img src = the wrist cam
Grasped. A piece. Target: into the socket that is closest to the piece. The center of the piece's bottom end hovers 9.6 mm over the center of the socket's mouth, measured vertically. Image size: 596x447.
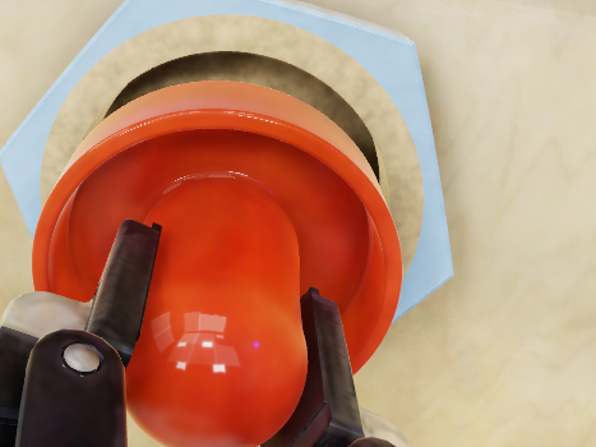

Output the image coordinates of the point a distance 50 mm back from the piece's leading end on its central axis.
[207, 400]
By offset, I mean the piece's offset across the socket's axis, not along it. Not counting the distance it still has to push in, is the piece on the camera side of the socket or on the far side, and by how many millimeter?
On the far side, 3.2 mm.
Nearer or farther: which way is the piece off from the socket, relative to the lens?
Farther
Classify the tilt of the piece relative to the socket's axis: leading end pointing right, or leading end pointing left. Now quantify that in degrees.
Left, 4°
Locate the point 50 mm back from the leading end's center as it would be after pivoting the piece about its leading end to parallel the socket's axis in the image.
[187, 378]
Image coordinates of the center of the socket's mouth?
[227, 213]
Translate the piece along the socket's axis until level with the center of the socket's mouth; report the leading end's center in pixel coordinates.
[222, 225]
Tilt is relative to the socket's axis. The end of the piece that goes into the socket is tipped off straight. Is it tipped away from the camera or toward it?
toward
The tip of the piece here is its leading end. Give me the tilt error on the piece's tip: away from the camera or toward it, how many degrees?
Toward the camera, 4°
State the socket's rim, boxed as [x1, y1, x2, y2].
[72, 51, 389, 348]
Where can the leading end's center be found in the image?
[218, 242]
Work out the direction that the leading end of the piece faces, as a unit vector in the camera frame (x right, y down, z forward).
[0.06, -0.55, 0.83]
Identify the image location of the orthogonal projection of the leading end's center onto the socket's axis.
[223, 230]
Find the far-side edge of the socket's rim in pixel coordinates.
[197, 344]
